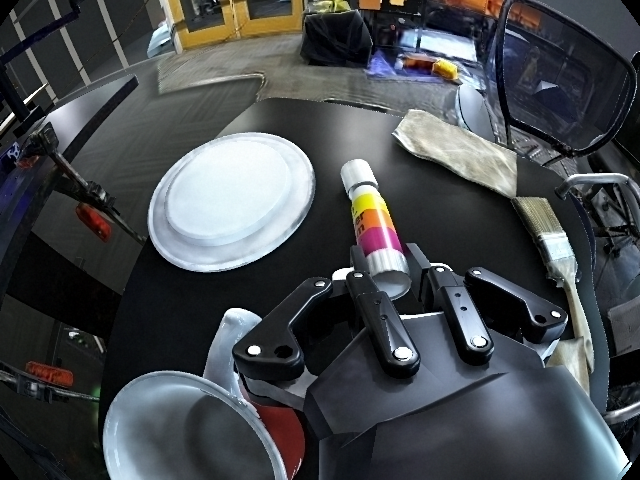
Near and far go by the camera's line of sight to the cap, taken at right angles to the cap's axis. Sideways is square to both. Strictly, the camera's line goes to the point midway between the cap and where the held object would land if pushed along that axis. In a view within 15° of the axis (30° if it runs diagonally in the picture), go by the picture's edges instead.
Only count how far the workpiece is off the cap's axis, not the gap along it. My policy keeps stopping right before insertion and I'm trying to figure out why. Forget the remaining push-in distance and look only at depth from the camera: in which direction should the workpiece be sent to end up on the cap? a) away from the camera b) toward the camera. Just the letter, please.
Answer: a
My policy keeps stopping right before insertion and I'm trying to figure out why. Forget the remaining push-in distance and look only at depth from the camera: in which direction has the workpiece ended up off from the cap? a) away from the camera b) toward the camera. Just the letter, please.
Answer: b
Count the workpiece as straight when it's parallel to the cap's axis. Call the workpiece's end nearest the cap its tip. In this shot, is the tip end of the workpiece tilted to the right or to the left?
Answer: It's tilted to the right.
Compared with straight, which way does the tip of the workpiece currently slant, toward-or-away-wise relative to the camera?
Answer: Away from the camera
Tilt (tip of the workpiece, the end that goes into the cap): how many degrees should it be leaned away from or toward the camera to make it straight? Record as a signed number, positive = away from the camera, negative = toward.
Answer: -22.1°
